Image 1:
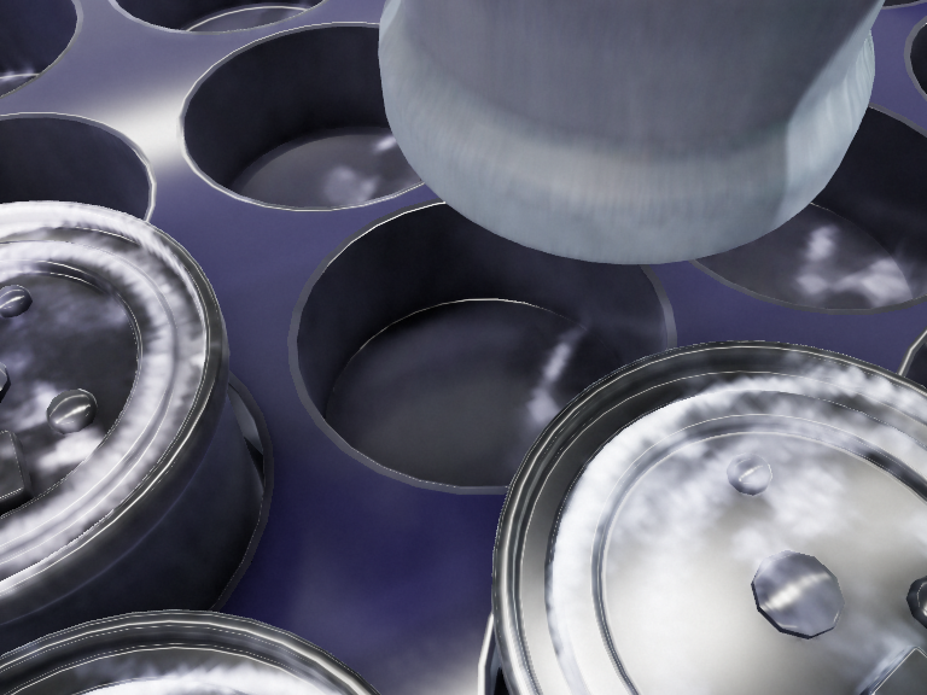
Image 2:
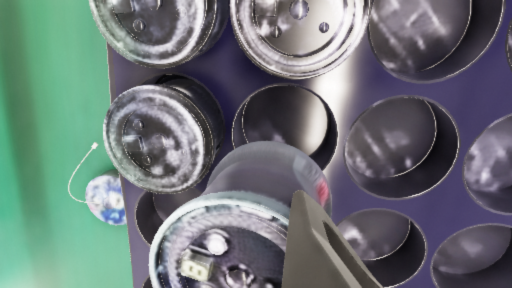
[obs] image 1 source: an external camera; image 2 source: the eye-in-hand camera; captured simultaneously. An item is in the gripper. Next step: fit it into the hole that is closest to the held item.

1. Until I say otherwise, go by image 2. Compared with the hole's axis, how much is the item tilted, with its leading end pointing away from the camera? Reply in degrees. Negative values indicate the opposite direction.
1.8
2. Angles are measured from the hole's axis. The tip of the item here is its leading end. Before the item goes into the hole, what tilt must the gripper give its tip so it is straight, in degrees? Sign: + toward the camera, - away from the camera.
+1.8°
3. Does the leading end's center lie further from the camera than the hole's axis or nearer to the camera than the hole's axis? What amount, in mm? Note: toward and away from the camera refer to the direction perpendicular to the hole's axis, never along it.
further, 21 mm
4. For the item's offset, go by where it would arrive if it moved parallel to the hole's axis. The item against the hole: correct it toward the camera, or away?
toward the camera
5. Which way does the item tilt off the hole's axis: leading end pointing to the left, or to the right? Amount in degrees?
right, 5.2 degrees
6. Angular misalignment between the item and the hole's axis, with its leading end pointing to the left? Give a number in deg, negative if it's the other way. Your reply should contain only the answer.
-5.2
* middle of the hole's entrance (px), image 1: (481, 323)
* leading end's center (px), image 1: (611, 88)
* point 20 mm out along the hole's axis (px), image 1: (481, 252)
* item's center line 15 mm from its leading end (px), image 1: (626, 3)
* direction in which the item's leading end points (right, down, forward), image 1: [0.01, 0.53, 0.85]
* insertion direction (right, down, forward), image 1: [0.02, 0.61, 0.79]
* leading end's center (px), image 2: (269, 198)
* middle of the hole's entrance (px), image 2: (283, 137)
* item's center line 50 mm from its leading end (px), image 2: (249, 250)
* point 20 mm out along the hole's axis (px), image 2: (282, 147)
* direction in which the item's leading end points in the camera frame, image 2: [0.21, -0.30, 0.93]
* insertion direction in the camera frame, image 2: [0.12, -0.34, 0.93]
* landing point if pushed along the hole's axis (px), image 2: (275, 163)
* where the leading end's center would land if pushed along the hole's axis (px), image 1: (581, 299)
